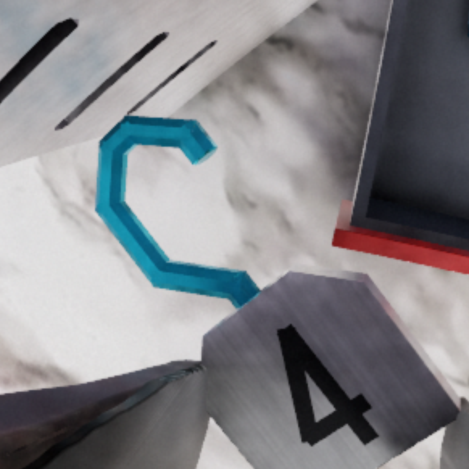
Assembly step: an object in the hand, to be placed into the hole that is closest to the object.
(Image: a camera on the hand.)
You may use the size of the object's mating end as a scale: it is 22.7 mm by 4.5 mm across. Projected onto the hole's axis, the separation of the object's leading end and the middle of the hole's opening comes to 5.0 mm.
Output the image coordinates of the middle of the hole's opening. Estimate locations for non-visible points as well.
(109, 81)
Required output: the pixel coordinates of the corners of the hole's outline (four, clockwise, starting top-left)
(50, 131), (161, 31), (172, 32), (65, 128)
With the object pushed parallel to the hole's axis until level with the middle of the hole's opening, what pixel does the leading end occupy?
(96, 104)
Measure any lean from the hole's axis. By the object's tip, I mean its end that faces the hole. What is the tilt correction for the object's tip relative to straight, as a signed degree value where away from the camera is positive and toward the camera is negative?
-8°
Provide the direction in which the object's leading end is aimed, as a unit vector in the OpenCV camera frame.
[-0.62, -0.79, -0.05]
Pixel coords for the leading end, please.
(114, 127)
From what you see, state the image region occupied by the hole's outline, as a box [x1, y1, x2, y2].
[50, 31, 172, 131]
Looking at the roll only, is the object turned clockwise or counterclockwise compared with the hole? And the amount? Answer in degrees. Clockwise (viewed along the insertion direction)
0°
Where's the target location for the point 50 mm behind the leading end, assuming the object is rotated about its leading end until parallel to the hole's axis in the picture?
(299, 365)
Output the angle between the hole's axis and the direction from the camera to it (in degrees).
77°
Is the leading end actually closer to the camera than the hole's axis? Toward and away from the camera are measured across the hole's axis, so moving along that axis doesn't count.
no
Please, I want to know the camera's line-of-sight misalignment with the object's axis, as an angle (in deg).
73°
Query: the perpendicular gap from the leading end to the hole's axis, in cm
0.78 cm
